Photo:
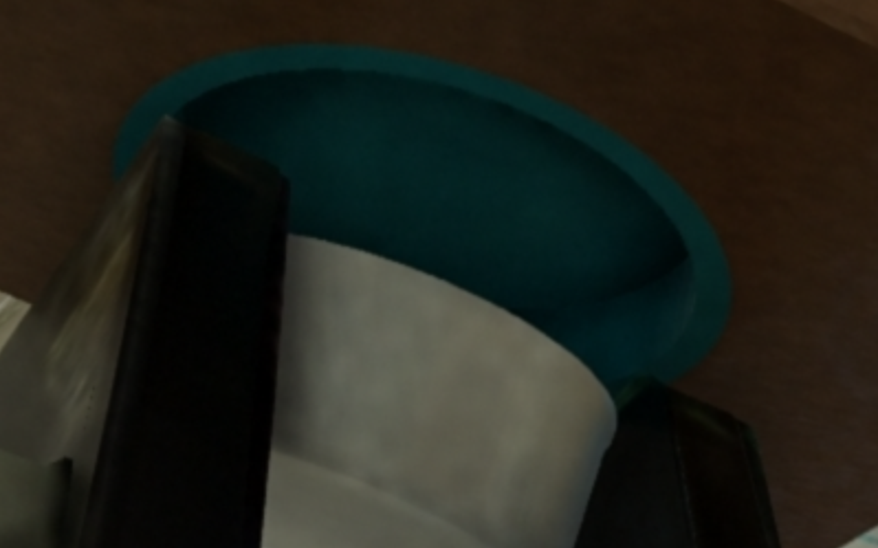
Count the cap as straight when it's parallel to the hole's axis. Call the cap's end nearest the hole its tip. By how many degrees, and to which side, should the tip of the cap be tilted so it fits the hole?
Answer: 4° to the left
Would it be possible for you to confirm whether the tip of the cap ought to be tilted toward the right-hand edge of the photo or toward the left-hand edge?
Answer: It ought to be tilted toward the left-hand edge.
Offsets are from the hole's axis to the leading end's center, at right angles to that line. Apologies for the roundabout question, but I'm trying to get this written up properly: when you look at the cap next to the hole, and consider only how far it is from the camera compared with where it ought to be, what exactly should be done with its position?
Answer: Move it closer to the camera
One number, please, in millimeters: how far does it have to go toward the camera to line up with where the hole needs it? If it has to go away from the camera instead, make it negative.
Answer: +3.0 mm
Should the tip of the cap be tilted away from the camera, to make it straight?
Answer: Yes
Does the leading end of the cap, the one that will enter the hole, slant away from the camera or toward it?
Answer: toward
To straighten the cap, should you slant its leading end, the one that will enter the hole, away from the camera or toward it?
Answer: away
